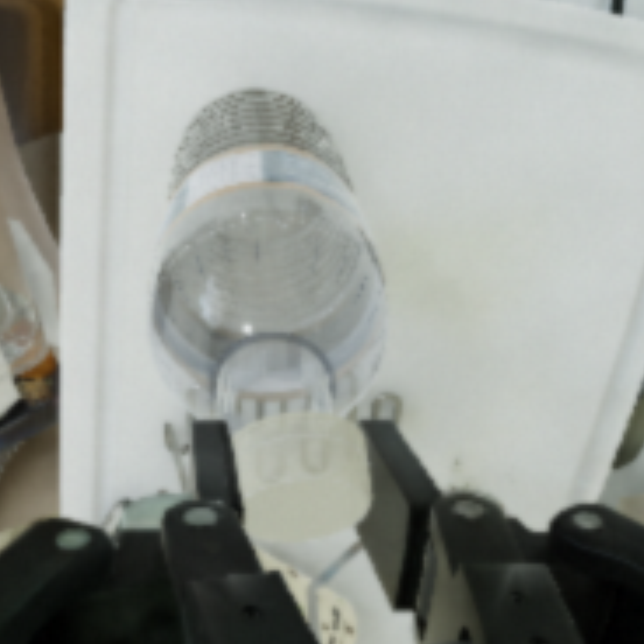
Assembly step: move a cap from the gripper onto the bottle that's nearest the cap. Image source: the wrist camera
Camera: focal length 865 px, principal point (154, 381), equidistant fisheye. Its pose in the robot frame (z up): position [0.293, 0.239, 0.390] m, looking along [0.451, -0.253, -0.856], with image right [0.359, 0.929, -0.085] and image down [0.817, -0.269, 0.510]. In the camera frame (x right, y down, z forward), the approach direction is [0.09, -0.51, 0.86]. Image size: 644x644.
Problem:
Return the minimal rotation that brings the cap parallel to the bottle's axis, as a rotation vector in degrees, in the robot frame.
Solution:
[-3, -23, 0]
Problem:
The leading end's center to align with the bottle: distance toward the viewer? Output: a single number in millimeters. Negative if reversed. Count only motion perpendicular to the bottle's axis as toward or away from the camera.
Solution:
-2.9
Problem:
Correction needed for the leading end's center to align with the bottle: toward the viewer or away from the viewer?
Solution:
away
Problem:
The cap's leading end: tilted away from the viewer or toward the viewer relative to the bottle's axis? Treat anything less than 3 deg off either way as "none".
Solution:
toward
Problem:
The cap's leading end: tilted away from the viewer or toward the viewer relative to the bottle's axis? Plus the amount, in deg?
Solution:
23 deg toward
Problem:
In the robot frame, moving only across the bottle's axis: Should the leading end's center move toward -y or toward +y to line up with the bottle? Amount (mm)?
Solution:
4.1 mm -y
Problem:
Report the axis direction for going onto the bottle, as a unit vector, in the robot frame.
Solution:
[0.00, 0.00, -1.00]
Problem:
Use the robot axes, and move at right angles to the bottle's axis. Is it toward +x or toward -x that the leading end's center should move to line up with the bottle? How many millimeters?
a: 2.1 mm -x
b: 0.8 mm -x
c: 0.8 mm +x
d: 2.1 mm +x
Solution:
d
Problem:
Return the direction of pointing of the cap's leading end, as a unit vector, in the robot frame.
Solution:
[-0.39, 0.06, -0.92]
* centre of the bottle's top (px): (274, 416)
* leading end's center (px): (294, 452)
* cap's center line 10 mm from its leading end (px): (299, 498)
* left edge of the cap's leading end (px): (222, 459)
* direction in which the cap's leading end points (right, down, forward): [-0.01, -0.80, 0.60]
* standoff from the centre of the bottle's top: 17.6 mm
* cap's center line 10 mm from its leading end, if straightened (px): (296, 484)
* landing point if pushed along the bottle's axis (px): (290, 403)
